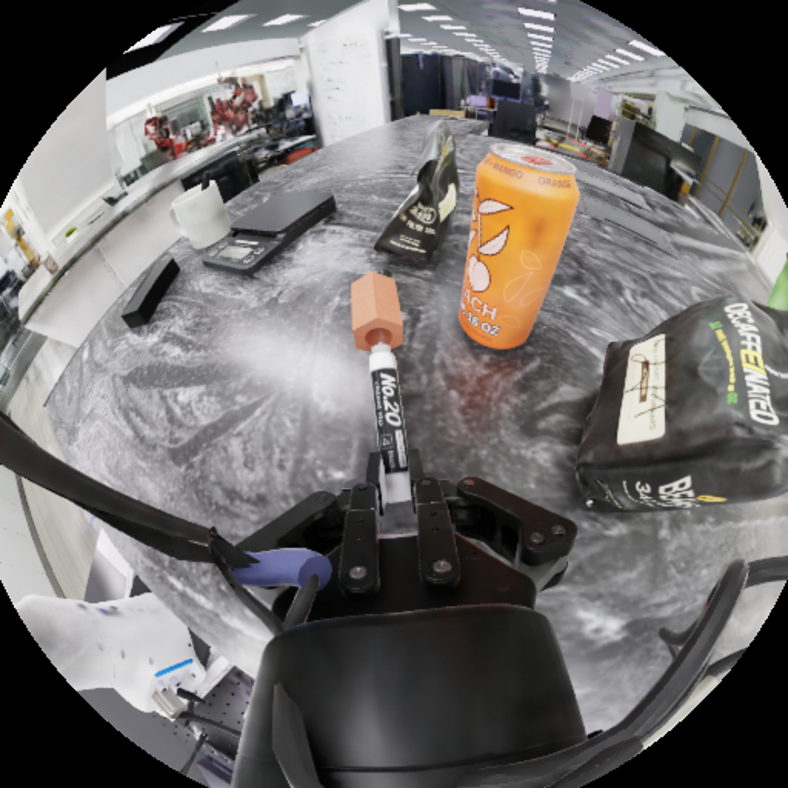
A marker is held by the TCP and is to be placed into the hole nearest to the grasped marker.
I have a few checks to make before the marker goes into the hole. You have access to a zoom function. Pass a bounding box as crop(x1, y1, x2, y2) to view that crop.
crop(290, 300, 450, 460)
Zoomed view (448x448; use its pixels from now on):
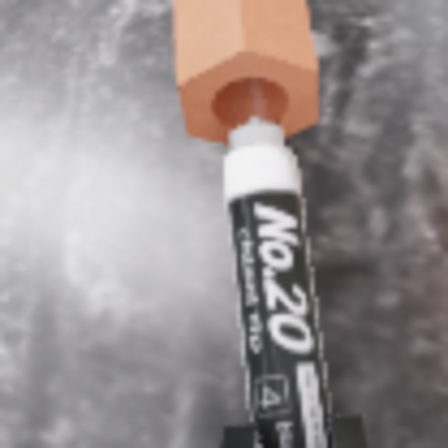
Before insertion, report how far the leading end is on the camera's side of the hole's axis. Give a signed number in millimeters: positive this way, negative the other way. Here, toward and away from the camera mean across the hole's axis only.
-1
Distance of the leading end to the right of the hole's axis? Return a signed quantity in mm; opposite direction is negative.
1
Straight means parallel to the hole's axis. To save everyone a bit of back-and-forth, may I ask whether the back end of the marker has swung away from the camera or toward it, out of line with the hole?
Away
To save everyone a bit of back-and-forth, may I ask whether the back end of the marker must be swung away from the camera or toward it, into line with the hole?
Toward
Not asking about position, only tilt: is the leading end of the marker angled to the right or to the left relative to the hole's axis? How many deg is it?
1 degree left
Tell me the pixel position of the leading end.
(254, 116)
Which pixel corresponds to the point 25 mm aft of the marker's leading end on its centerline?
(266, 217)
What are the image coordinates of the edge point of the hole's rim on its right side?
(288, 100)
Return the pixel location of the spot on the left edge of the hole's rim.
(211, 108)
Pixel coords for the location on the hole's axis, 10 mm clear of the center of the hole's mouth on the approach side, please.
(253, 136)
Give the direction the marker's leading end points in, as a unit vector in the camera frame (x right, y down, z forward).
[-0.12, -0.97, 0.22]
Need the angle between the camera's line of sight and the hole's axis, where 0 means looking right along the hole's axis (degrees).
48
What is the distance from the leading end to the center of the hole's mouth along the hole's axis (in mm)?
3
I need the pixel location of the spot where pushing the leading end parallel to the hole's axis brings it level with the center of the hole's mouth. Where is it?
(253, 106)
